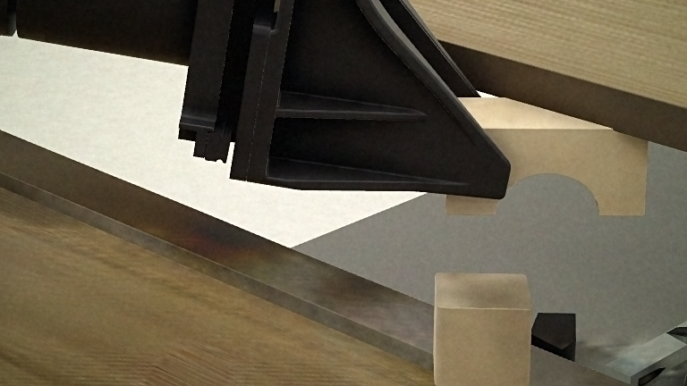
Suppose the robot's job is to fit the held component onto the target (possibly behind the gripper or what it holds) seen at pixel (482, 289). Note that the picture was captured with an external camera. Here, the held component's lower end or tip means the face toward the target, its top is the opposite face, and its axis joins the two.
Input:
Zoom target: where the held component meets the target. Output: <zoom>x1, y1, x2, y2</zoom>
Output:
<zoom>350, 56, 680, 386</zoom>
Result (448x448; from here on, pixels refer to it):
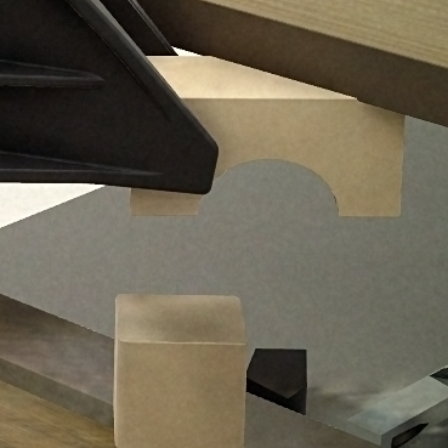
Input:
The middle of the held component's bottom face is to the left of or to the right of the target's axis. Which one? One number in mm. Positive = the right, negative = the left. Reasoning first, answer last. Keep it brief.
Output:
Lower end at [261, 193], target at [180, 317]
Gap along the axis ≈ 33.3 mm
Pushed straight on, it lands at [255, 323]
Its miss has a component of 75.5 px to the right
Scale that way ≈ 4.21 px/mm
Offset = 75.5 / 4.21 = 17.9 mm
=> 17.9
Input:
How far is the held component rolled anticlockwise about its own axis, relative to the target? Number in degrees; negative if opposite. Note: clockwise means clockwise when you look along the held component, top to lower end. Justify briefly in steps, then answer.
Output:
Across its lower end, its midline runs from [129, 192] to [393, 194]
Matched to the target, that would run from [129, 192] to [393, 194]
So it's rolled about 0°
=> 0
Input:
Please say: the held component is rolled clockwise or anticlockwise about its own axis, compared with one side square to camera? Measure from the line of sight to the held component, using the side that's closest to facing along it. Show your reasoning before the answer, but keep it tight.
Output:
Across its lower end, its midline runs from [129, 192] to [393, 194]
Square to the camera, that would run from [129, 188] to [394, 197]
So it's rolled about 4° anticlockwise
=> Anticlockwise
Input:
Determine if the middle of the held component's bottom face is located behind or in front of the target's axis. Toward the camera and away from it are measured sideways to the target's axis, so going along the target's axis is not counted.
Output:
In front
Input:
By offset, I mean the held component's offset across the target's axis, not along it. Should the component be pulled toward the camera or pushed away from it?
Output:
pushed
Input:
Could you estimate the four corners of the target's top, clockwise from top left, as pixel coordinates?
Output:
[114, 292], [241, 294], [248, 343], [116, 341]
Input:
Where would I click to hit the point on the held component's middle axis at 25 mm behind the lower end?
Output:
[264, 92]
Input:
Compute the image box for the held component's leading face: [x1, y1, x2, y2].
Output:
[127, 170, 400, 217]
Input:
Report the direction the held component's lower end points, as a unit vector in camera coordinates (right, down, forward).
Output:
[0.00, 0.93, 0.37]
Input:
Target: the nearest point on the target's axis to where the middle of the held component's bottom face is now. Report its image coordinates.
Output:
[184, 187]
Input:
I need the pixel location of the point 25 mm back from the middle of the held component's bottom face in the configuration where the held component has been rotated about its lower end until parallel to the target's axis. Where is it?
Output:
[265, 92]
